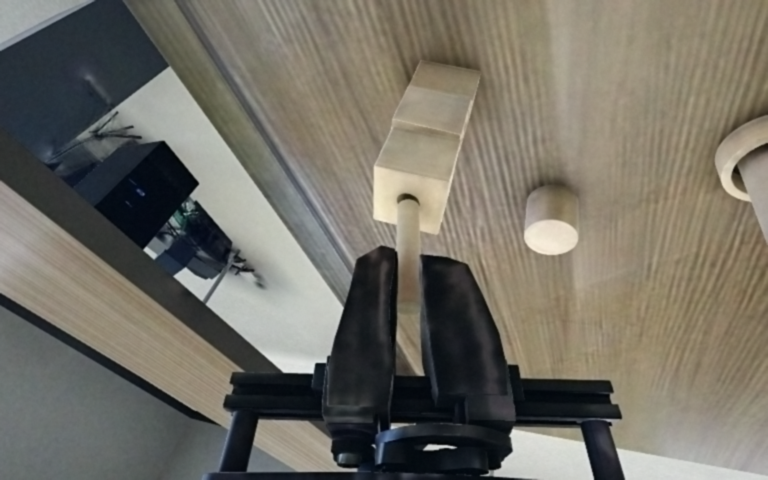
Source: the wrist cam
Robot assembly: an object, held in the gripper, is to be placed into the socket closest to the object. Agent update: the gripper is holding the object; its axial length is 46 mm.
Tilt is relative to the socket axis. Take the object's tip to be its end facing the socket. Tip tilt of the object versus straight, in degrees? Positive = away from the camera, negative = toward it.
+4°
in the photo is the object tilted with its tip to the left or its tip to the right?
left
